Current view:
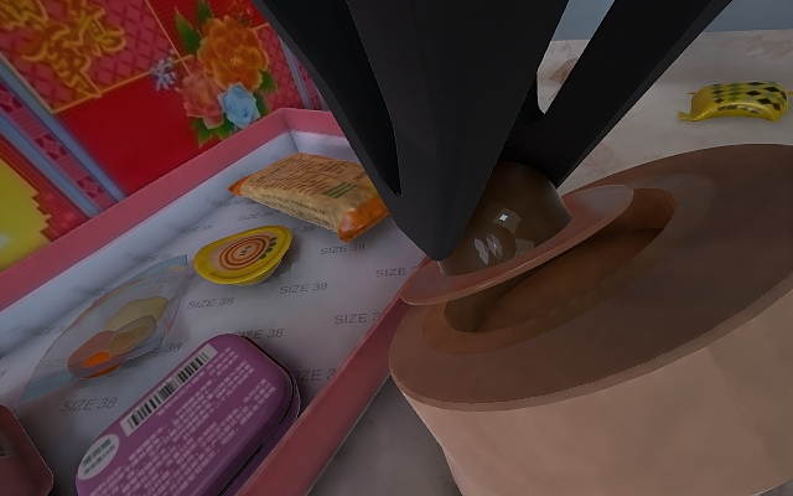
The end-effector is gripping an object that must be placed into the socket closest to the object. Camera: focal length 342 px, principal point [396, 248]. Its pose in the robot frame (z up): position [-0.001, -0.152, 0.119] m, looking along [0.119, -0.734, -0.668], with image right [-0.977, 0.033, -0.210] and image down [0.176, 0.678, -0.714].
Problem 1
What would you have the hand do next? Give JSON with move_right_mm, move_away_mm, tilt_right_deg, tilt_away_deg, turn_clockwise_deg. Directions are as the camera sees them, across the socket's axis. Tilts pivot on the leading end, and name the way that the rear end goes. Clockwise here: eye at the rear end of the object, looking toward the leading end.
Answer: {"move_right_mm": 5.3, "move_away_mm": 3.8, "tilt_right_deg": -6, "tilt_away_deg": -3, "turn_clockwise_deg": 0}
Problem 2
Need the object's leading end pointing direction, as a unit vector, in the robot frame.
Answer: [-0.28, 0.53, -0.80]
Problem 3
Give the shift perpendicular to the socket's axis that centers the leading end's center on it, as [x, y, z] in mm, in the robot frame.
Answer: [-5.2, -3.8, 0.3]
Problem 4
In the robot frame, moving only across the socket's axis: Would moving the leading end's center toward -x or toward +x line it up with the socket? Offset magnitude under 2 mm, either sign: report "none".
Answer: -x
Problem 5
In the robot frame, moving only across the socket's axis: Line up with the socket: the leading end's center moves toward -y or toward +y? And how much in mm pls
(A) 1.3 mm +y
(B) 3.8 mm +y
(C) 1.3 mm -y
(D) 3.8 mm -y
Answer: D
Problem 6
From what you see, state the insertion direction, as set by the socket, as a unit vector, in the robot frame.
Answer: [-0.39, 0.48, -0.79]
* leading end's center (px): [506, 244]
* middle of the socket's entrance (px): [544, 255]
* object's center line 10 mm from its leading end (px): [486, 201]
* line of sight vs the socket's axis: 69.2°
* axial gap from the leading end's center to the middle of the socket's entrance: 7.6 mm
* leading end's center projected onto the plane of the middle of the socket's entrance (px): [525, 273]
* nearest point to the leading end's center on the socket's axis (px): [526, 227]
